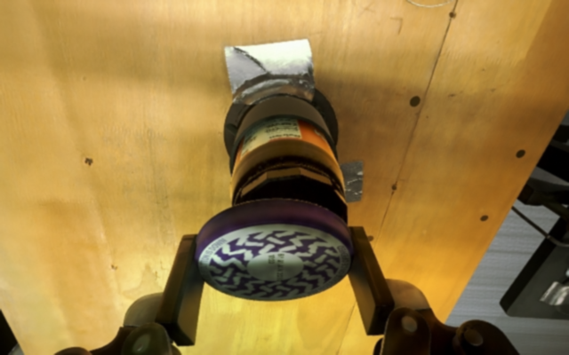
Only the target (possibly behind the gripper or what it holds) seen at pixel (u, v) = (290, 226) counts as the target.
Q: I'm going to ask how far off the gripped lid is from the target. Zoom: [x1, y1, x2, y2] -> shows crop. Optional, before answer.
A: [100, 45, 410, 355]
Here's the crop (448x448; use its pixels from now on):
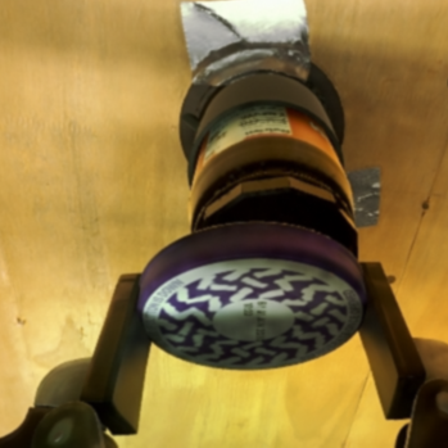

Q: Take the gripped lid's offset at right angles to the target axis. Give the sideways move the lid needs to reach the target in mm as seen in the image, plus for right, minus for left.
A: +8 mm

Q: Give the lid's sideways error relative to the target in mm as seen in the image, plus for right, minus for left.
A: -8 mm

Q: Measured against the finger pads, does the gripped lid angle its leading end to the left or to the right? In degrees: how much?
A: 0.8 degrees right

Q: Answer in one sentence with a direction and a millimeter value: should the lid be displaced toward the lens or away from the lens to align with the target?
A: It should be displaced 5 mm away from the lens.

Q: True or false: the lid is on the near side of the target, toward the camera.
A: True

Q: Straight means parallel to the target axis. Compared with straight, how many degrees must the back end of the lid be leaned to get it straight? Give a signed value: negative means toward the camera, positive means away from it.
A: -16.0°

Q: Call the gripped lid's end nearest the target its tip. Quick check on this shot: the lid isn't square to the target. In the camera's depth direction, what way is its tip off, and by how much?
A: Toward the camera, 16.0°

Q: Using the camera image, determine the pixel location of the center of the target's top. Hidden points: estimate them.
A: (275, 261)

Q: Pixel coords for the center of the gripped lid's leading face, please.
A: (253, 294)

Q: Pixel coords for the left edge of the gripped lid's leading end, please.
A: (142, 301)

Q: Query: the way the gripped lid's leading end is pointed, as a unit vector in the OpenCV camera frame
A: [-0.04, -0.69, 0.72]

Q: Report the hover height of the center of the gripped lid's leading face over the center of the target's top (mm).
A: 21

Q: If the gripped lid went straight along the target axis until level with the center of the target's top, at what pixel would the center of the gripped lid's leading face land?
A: (252, 252)
